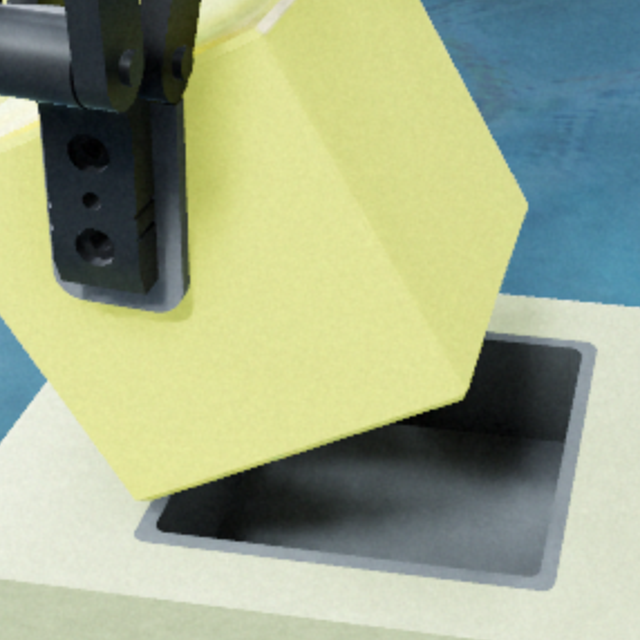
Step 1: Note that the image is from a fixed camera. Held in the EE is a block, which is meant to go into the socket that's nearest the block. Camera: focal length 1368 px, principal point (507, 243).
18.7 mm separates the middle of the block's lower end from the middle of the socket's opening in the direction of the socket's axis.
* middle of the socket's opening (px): (387, 431)
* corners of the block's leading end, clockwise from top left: (257, 309), (531, 209), (473, 401), (137, 509)
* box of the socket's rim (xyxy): [149, 316, 582, 578]
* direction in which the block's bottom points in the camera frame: [0.43, 0.82, 0.37]
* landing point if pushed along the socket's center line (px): (351, 424)
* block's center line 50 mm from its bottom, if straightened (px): (339, 115)
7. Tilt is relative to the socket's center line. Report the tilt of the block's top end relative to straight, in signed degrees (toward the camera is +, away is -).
-9°
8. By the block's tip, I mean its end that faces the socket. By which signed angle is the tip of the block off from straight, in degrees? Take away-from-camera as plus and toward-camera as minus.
-9°
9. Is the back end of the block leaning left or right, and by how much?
Left, 26°
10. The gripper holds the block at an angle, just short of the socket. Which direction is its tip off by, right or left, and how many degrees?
Right, 26 degrees
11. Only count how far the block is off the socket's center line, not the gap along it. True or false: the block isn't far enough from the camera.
False
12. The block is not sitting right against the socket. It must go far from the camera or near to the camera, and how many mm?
Near to the camera, by 3 mm.
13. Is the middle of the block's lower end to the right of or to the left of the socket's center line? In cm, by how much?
left, 0.7 cm
